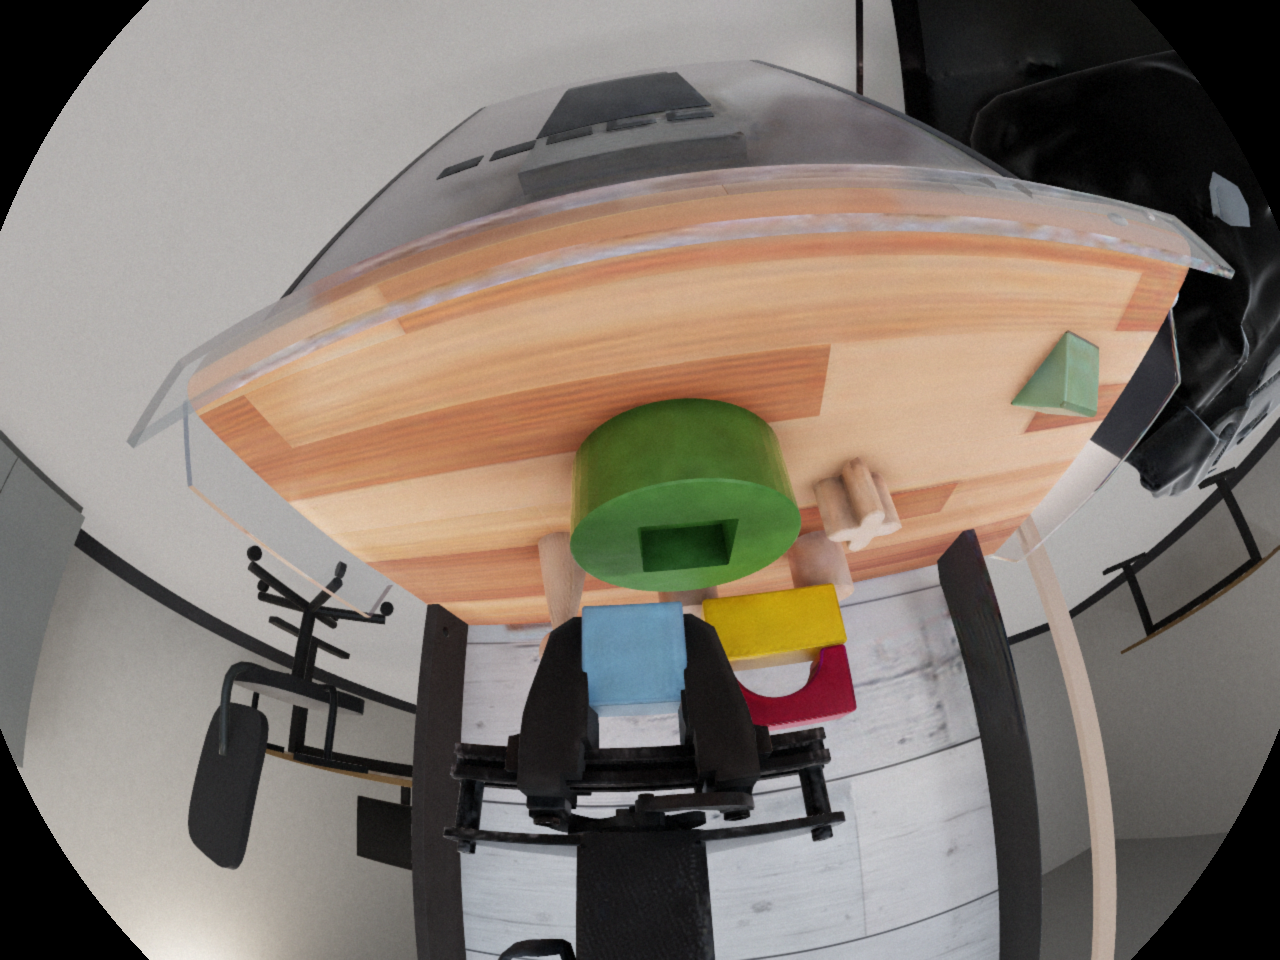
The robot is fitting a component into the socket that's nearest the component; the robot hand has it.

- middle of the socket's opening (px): (687, 548)
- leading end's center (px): (634, 619)
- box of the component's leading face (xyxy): [581, 599, 682, 635]
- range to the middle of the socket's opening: 15.9 cm
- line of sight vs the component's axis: 71.4 degrees
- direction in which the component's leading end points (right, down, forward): [-0.04, -0.81, 0.58]

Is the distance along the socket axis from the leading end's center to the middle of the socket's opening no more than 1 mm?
no
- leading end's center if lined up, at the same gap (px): (695, 614)
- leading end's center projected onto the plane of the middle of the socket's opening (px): (630, 553)

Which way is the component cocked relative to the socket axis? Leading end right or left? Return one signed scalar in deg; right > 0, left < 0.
0.8

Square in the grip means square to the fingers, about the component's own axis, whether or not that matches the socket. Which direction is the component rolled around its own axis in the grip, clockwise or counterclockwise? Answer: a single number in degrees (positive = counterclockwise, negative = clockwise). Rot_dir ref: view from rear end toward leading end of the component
-0.2

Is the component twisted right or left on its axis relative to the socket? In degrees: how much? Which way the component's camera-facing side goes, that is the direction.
right, 1.7 degrees

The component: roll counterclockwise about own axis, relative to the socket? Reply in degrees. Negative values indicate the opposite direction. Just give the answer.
-1.7
